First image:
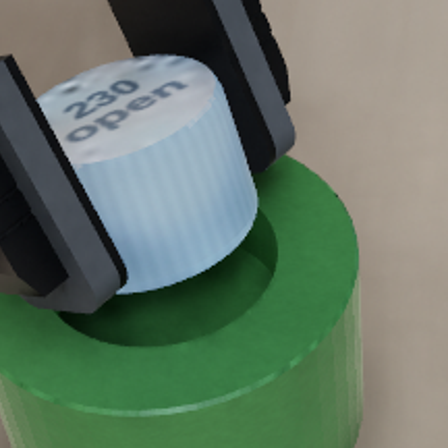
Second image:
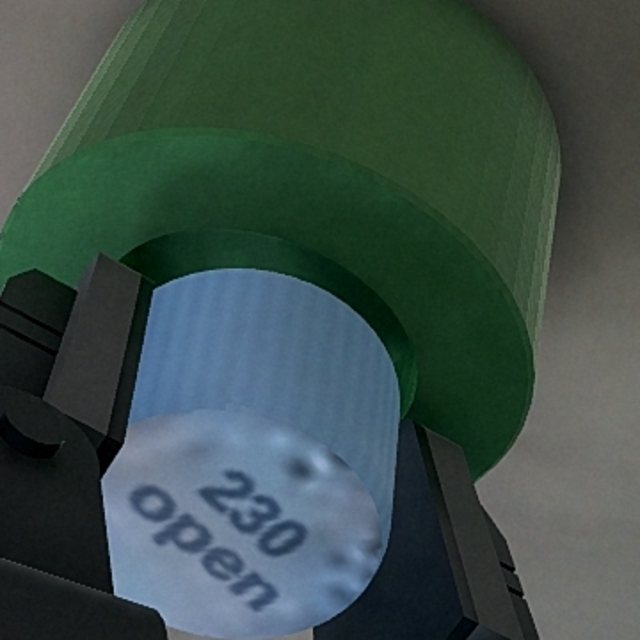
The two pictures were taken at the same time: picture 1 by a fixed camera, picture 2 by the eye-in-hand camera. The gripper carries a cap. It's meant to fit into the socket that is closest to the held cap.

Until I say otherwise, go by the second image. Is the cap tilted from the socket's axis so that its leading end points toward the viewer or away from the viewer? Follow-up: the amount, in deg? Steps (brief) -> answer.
Leading end at [248, 389]
20 mm back along its center line: [225, 516]
If it were straight, that would be at [198, 535]
The difference has a component of 22.6 px toward the viewer
At about 5.49 px/mm, that's 22.6 / 5.49 = 4.1 mm
Its tail end leans asin(4.1 / 20) = 12° that way, so its leading end points away from the viewer
Final answer: away, 12 degrees
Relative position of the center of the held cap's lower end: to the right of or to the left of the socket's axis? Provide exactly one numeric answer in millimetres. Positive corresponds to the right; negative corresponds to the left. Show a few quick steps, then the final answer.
Leading end at [248, 389], socket at [252, 353]
Gap along the axis ≈ 5.3 mm
Pushed straight in, it lands at [260, 355]
Its miss has a component of 8.0 px to the right
Scale that way ≈ 8.63 px/mm
Offset = 8.0 / 8.63 = 0.9 mm
Final answer: +0.9
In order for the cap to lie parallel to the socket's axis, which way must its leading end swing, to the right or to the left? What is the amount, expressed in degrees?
right, 5 degrees
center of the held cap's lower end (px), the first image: [155, 229]
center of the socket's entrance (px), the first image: [158, 258]
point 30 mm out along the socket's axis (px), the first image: [130, 108]
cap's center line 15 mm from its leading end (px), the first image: [127, 148]
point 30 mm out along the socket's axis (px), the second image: [176, 572]
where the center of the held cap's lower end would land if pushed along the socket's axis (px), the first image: [160, 253]
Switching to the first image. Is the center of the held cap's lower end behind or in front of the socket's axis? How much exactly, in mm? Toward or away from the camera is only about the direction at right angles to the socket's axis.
behind, 0.9 mm
